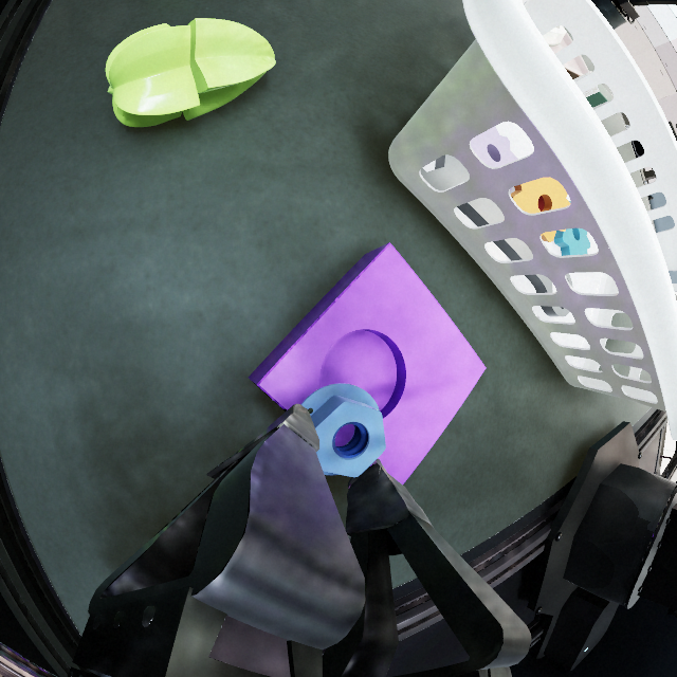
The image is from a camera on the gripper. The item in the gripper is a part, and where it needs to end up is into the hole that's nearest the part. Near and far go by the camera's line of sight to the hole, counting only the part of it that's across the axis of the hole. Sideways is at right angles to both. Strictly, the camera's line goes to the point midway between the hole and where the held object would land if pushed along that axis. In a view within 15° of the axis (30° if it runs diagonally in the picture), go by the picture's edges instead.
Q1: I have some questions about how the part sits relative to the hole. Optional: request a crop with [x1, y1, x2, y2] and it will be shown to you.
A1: [220, 290, 520, 590]
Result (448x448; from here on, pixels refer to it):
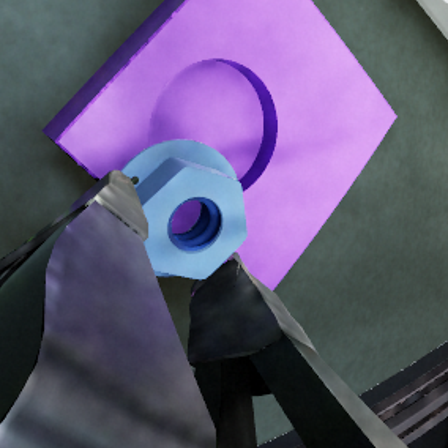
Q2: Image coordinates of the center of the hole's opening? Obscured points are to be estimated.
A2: [217, 131]
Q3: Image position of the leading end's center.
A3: [174, 209]
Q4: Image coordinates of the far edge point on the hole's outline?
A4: [272, 155]
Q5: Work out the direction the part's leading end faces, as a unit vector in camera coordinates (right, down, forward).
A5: [-0.36, -0.05, 0.93]
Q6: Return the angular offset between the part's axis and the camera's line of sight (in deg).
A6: 27
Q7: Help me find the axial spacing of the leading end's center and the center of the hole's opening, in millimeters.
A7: 12
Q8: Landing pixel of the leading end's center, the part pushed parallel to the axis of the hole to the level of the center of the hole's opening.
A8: [156, 197]
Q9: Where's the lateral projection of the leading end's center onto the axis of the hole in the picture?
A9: [240, 136]
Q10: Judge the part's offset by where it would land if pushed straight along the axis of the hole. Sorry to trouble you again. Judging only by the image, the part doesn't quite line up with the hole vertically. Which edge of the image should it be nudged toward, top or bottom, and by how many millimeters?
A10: Top, 22 mm
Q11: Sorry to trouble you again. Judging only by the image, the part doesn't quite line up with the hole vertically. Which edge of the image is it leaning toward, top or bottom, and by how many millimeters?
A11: Bottom, 22 mm
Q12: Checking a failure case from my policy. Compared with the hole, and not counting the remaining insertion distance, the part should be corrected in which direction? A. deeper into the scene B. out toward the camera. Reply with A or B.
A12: A
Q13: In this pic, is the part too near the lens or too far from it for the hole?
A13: Too near
